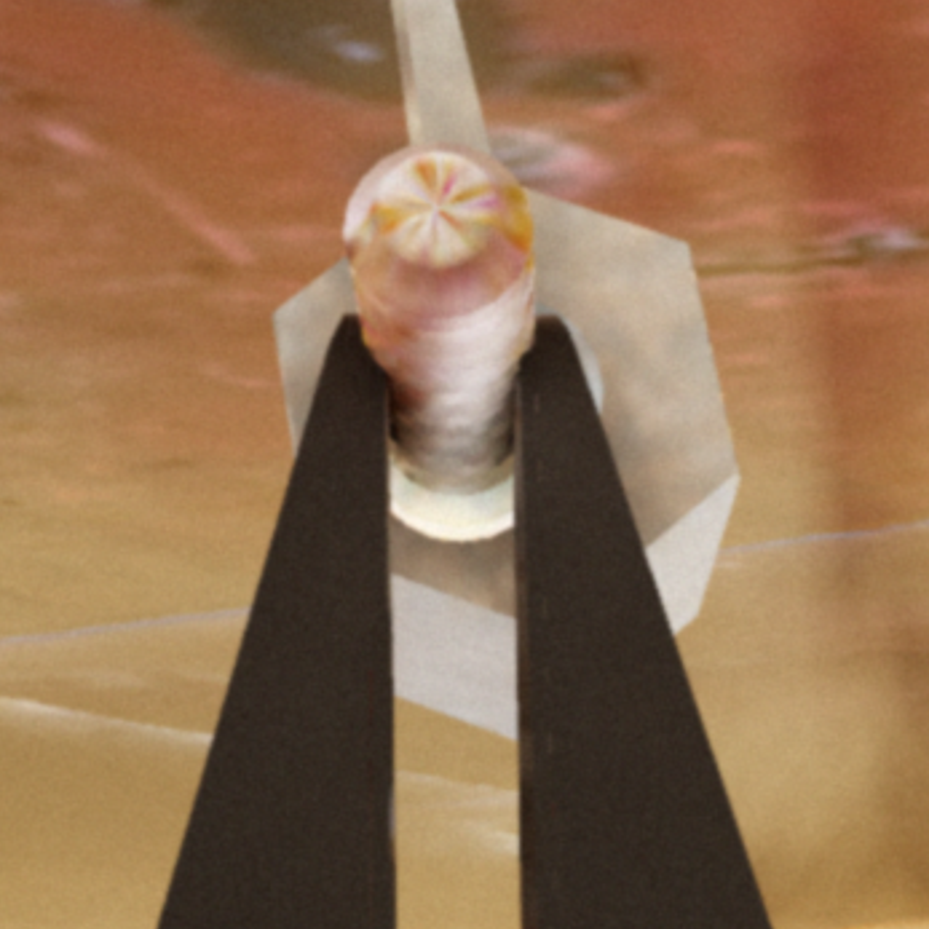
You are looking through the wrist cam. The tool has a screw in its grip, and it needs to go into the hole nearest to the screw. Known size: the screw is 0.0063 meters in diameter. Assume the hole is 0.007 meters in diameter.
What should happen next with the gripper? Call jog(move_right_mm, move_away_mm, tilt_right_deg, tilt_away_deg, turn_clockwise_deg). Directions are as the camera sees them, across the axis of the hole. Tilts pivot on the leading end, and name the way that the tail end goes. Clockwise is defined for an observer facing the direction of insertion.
jog(1.5, 3.1, 1, -1, 0)

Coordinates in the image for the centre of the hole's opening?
[502, 390]

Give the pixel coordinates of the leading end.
[461, 458]

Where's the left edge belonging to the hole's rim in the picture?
[401, 392]

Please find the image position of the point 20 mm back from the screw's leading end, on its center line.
[441, 255]

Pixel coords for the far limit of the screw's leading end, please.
[460, 369]

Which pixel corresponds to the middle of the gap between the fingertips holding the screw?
[453, 302]

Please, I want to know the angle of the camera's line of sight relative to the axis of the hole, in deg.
17°

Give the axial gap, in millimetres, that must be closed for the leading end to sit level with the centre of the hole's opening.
2 mm

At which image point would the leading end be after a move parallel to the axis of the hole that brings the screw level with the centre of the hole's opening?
[462, 475]
